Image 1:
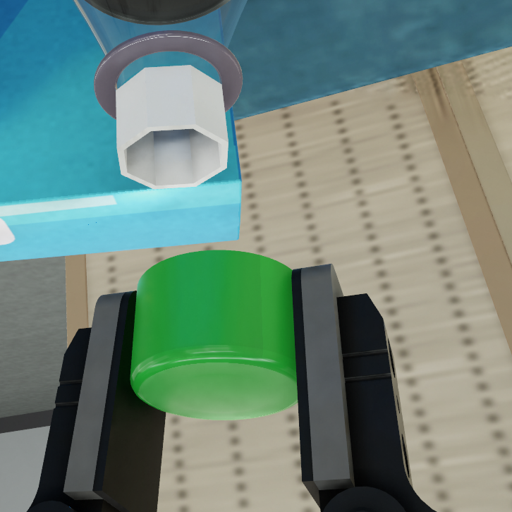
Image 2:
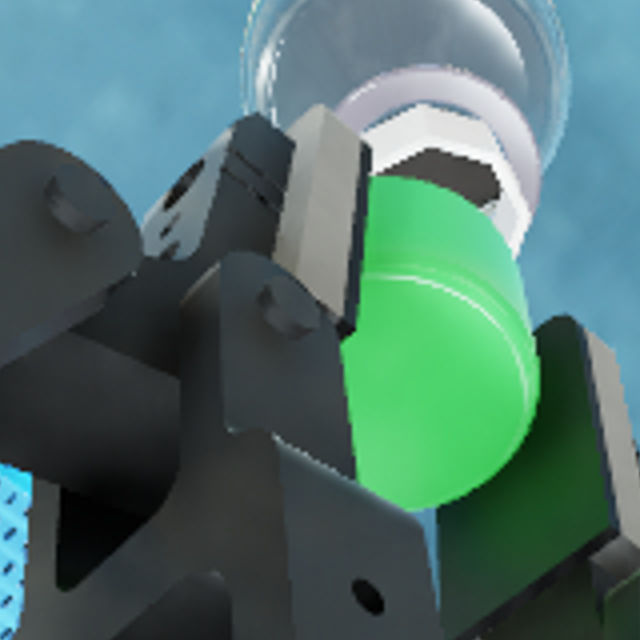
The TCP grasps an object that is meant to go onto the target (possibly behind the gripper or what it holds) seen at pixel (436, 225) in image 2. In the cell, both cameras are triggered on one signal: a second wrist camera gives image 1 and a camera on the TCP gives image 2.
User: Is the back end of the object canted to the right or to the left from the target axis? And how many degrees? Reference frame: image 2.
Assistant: 2° left

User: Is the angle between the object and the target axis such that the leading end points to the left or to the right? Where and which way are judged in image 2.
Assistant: right

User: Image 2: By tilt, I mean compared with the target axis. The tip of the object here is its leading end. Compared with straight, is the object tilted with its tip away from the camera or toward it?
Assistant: It's tilted with its tip toward the camera.

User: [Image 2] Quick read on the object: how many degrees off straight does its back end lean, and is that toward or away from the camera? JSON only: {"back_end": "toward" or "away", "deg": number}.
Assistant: {"back_end": "away", "deg": 6}

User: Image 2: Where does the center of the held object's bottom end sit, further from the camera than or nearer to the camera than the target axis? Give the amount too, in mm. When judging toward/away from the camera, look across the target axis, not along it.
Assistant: 4.6 mm nearer
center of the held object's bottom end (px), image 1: (219, 293)
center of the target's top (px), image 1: (173, 158)
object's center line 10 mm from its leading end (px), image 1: (219, 343)
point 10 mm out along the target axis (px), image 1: (175, 198)
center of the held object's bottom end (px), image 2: (383, 303)
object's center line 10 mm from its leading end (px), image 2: (385, 351)
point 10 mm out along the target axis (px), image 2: (441, 252)
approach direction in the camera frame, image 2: [-0.11, -0.41, 0.91]
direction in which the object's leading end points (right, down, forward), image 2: [-0.08, -0.51, 0.86]
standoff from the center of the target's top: 34.7 mm
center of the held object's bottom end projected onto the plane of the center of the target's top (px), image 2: (373, 202)
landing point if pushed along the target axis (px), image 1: (205, 141)

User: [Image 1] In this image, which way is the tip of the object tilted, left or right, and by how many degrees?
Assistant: Right, 5 degrees

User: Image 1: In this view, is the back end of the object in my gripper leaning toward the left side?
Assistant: Yes
